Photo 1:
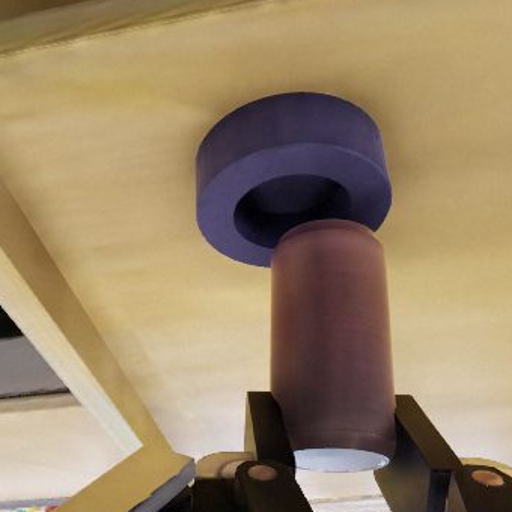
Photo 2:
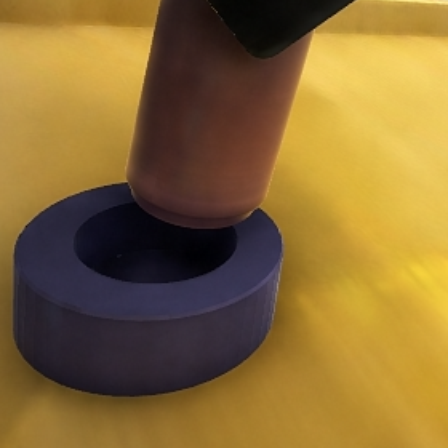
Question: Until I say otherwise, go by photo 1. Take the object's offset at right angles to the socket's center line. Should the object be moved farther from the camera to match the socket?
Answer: No

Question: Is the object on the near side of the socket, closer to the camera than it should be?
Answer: No

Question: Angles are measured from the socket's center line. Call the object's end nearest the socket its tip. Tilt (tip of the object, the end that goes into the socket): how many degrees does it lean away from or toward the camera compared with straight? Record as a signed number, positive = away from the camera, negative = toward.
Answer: -5.3°

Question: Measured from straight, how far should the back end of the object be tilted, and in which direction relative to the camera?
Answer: 5.3°, toward the camera

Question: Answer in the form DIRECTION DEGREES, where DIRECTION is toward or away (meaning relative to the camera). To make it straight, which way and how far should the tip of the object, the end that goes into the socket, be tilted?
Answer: away 5.3

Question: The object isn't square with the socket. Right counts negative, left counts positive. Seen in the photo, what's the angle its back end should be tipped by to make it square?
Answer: -4.8°

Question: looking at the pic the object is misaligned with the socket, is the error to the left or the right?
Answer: to the right
